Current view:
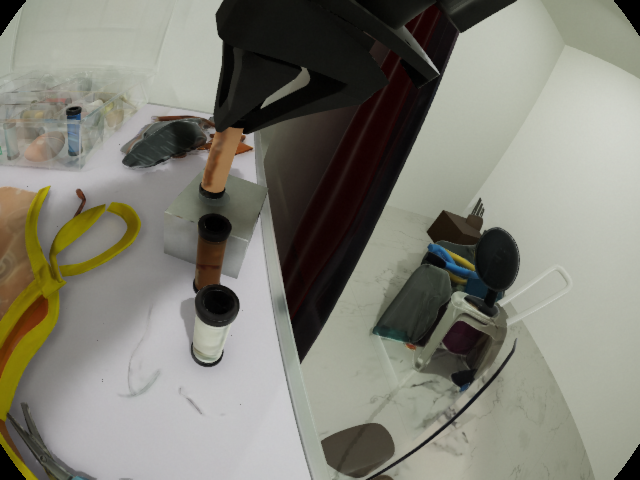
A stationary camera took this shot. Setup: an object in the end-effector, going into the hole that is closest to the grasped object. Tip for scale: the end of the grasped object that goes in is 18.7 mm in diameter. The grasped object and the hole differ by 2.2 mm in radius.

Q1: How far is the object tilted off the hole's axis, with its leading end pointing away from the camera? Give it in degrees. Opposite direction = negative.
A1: -2

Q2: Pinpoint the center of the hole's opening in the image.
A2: [214, 196]

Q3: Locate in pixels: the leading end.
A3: [211, 192]

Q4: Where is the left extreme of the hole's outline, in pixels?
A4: [198, 193]

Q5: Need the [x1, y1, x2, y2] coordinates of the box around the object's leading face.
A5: [198, 185, 224, 199]

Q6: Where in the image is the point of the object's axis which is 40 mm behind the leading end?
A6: [224, 138]

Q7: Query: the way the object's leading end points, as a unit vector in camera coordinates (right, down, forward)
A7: [-0.40, 0.74, 0.54]

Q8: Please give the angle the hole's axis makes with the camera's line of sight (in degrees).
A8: 56°

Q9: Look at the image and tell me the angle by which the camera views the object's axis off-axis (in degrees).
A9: 59°

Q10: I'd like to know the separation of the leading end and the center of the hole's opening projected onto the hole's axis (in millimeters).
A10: 4.7 mm

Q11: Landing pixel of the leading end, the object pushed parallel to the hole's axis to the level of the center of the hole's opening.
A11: [210, 197]

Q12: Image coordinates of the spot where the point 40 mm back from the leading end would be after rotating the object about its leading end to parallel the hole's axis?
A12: [223, 139]

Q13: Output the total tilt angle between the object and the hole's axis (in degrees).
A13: 2°
